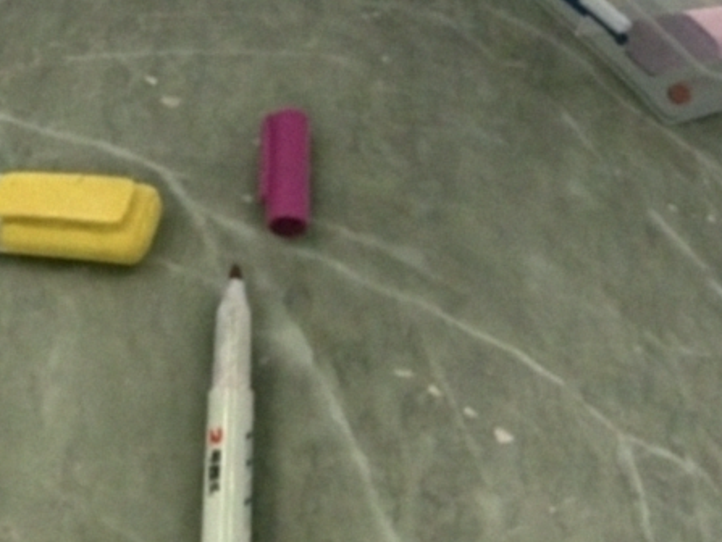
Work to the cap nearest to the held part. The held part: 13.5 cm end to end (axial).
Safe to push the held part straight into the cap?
No. Move the held part 13 mm right and 7 mm farther from the camera. Then push it straight in.
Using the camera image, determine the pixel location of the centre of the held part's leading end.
(235, 264)
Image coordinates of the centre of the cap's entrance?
(287, 226)
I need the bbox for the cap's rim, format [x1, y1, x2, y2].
[269, 217, 305, 236]
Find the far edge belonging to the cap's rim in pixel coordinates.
(286, 236)
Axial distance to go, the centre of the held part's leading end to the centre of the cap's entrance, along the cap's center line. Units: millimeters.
17 mm
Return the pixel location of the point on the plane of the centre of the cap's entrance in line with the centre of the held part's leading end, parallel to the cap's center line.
(238, 210)
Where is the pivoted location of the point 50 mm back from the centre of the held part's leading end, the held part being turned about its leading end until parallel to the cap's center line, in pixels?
(228, 454)
